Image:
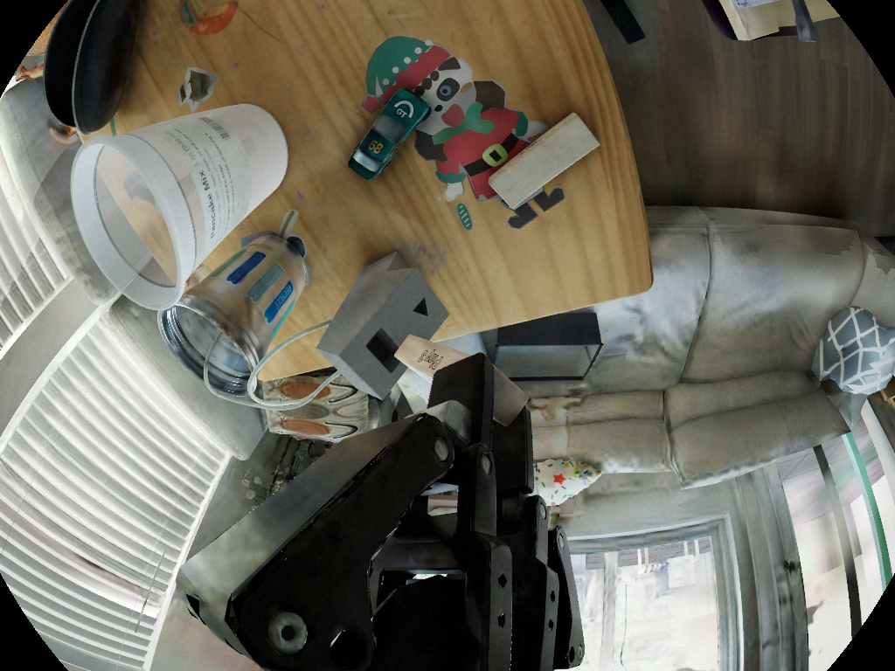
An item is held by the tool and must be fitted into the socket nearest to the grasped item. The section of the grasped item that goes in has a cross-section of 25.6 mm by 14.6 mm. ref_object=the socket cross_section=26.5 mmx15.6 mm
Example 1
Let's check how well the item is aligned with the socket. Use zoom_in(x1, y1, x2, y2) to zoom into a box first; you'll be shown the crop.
zoom_in(260, 250, 580, 570)
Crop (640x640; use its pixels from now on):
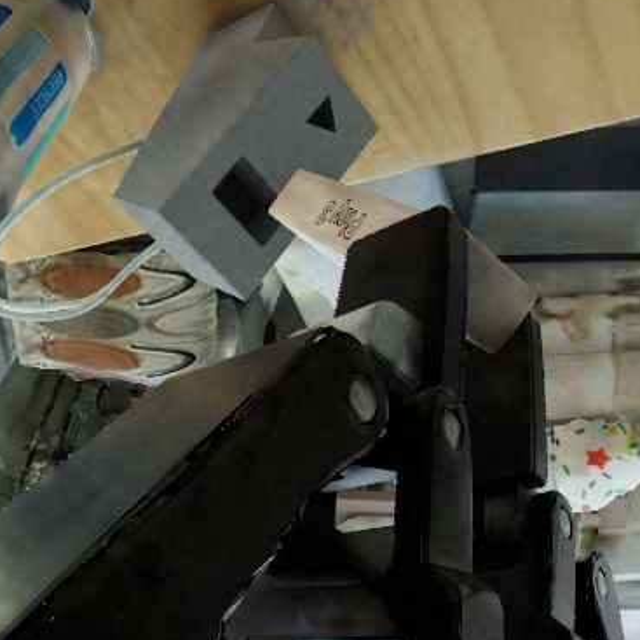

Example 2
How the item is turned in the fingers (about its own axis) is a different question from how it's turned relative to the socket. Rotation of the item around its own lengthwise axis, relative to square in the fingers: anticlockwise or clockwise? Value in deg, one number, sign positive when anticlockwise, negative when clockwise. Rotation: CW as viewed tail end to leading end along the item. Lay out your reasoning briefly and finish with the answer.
Across its leading end, its midline runs from (300, 237) to (332, 194)
Square in the fingers, that would run from (298, 235) to (334, 196)
So it's rolled about 7° anticlockwise
Final answer: 7

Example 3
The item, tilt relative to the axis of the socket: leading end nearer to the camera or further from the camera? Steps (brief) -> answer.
Leading end at (316, 216)
50 mm back along its center line: (408, 260)
If it were straight, that would be at (452, 244)
The difference has a component of 34.5 px nearer to the camera
At about 3.15 px/mm, that's 34.5 / 3.15 = 11.0 mm
Its tail end leans asin(11.0 / 50) = 13° that way, so its leading end points further from the camera
Final answer: Further

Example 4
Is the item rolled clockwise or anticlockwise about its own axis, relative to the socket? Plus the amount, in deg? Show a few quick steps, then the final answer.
Across its leading end, its midline runs from (300, 237) to (332, 194)
Matched to the socket, that would run from (298, 235) to (334, 197)
So it's rolled about 8° anticlockwise
Final answer: 8° anticlockwise

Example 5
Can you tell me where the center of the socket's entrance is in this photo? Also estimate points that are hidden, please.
(252, 202)

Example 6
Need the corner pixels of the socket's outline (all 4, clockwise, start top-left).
(242, 154), (291, 211), (262, 248), (210, 192)

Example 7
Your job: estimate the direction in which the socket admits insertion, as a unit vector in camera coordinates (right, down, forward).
[-0.66, -0.08, 0.75]

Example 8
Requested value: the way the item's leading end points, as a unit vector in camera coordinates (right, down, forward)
[-0.46, -0.13, 0.88]

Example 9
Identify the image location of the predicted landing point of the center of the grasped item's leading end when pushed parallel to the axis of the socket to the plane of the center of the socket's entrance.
(252, 202)

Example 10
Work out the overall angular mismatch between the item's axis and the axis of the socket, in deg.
14

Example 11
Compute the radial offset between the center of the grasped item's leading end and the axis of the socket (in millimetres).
0.2
